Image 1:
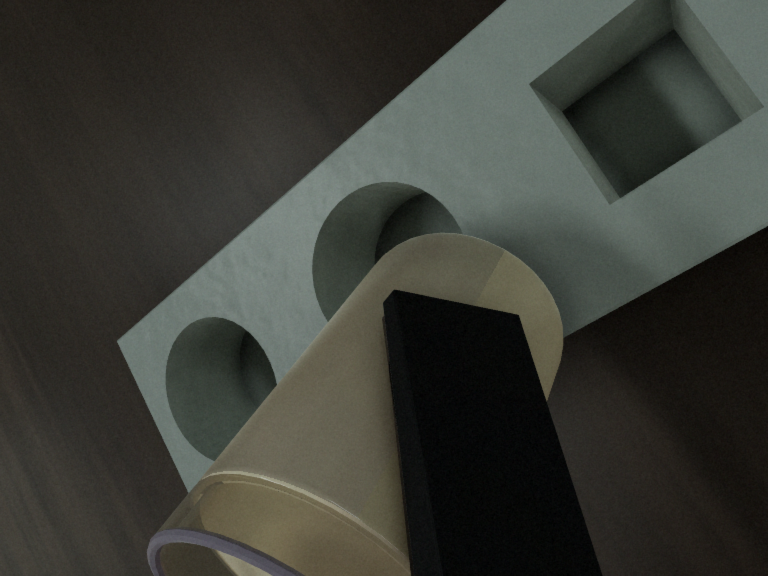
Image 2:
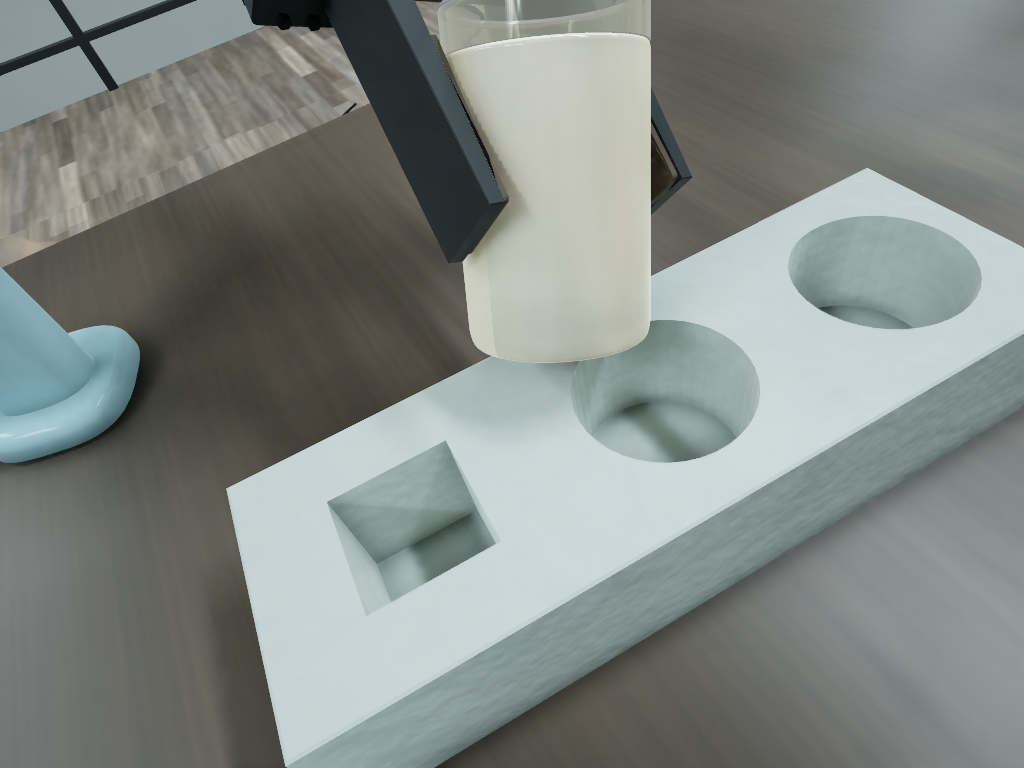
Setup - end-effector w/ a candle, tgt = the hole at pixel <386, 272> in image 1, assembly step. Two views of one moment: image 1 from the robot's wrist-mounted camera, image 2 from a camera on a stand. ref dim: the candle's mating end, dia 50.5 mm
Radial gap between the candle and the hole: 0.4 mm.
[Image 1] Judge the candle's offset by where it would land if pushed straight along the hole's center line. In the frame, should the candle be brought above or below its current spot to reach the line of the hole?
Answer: Above
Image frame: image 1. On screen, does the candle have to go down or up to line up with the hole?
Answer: Up
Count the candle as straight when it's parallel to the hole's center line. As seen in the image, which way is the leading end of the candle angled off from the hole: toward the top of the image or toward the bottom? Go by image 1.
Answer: top
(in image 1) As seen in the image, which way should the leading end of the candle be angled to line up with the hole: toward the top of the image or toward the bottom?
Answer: bottom
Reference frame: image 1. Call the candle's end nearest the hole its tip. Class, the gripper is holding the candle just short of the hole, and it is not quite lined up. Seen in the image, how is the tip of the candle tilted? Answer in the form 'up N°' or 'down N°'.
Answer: up 28°
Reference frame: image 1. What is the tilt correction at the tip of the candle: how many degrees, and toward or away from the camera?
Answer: 10° away from the camera
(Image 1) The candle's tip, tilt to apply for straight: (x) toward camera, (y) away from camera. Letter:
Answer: y
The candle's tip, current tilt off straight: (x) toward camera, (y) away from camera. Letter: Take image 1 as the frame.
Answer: x
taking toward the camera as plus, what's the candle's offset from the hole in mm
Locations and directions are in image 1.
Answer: +24.8 mm
